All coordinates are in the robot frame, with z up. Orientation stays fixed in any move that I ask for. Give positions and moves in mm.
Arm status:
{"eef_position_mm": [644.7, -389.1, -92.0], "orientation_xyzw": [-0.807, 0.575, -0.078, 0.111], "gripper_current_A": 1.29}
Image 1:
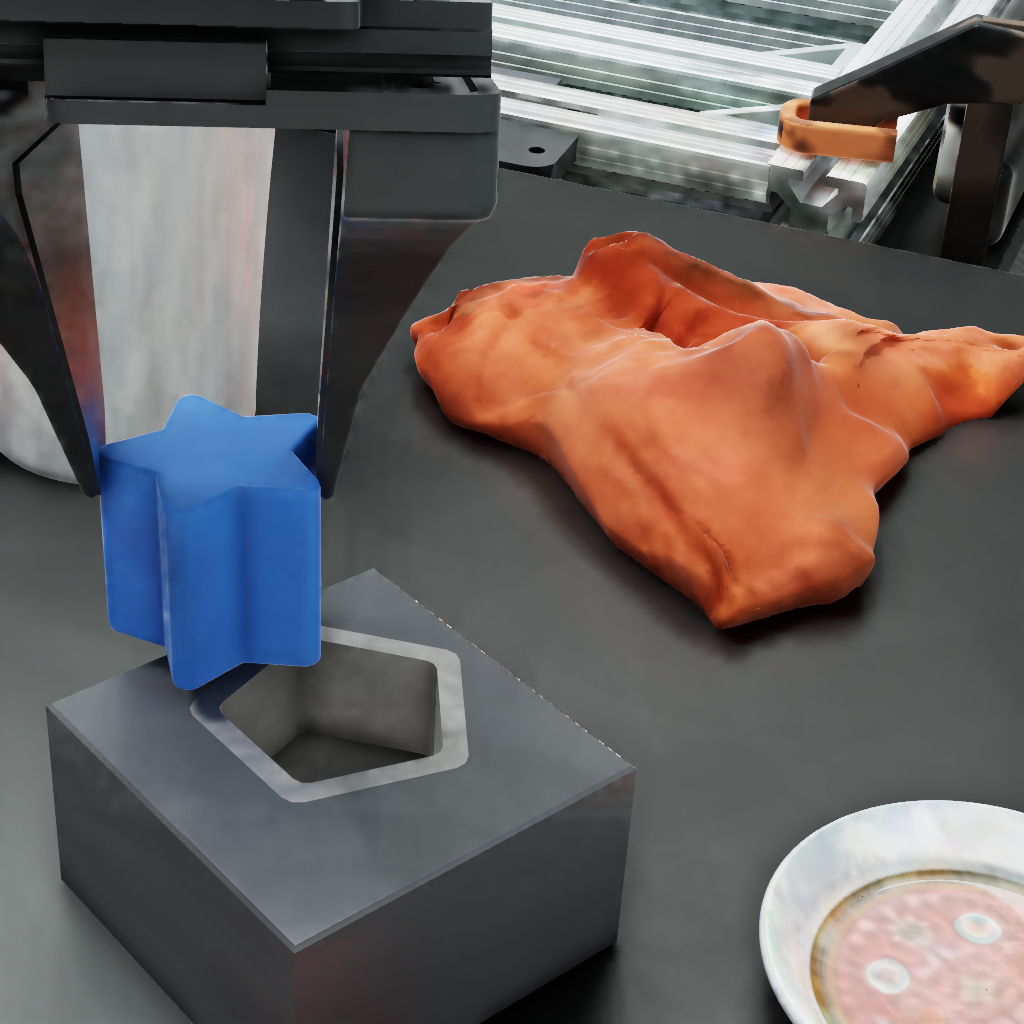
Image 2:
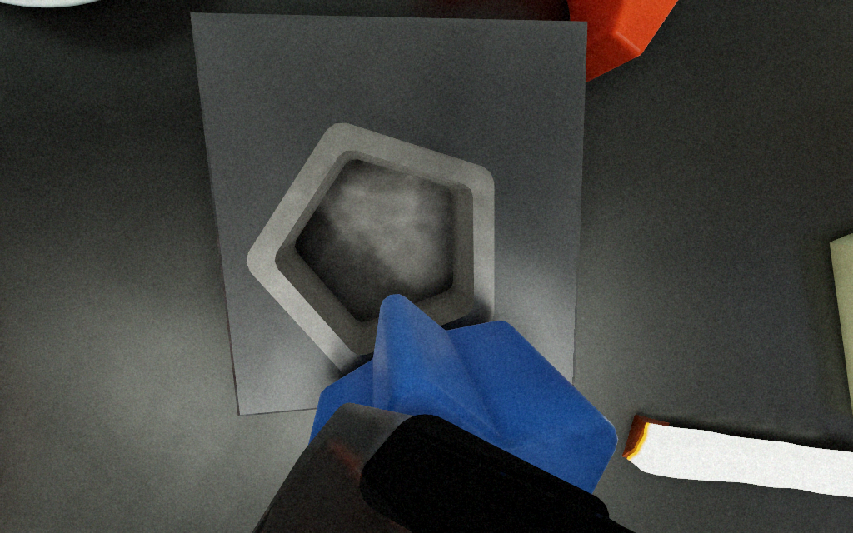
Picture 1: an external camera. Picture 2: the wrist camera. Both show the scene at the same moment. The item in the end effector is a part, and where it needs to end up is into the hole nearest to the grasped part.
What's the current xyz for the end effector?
[644.7, -389.1, -92.0]
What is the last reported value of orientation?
[-0.807, 0.575, -0.078, 0.111]
